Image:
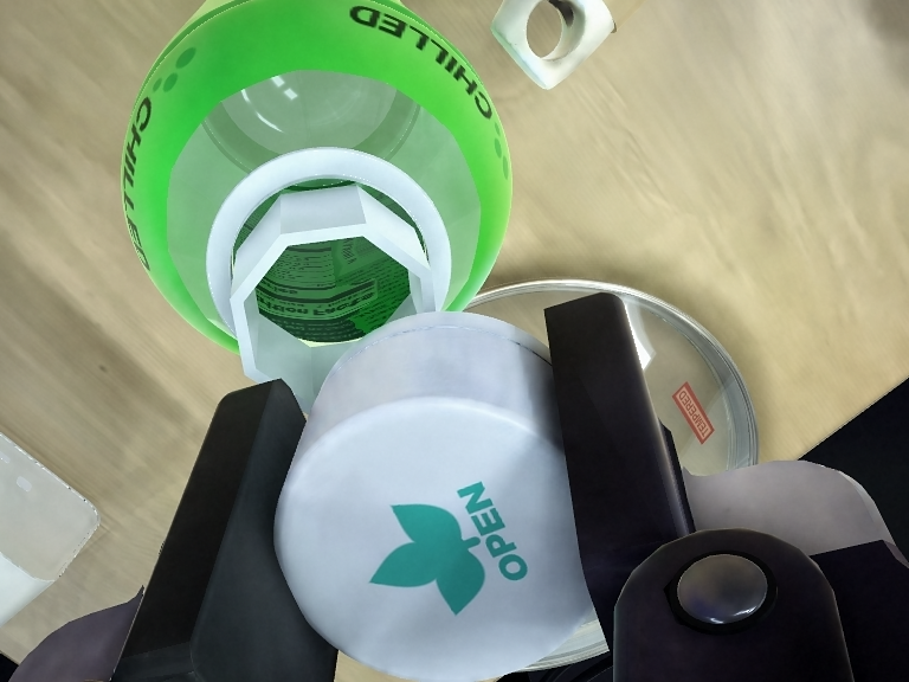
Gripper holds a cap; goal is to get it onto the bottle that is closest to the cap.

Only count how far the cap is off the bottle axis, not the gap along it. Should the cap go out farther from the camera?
No

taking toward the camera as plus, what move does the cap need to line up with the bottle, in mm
+9.7 mm

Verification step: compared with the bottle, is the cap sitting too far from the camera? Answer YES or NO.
YES

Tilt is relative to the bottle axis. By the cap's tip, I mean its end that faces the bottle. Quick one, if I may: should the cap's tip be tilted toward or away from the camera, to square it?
Toward

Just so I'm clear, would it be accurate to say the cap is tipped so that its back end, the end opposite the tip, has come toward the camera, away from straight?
Yes

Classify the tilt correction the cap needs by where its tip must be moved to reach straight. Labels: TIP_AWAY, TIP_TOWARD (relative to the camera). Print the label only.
TIP_TOWARD

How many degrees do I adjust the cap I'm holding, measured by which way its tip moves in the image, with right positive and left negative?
-11°

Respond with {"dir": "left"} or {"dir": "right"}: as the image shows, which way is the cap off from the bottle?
{"dir": "right"}

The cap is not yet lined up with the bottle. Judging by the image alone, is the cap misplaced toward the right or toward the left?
Toward the right
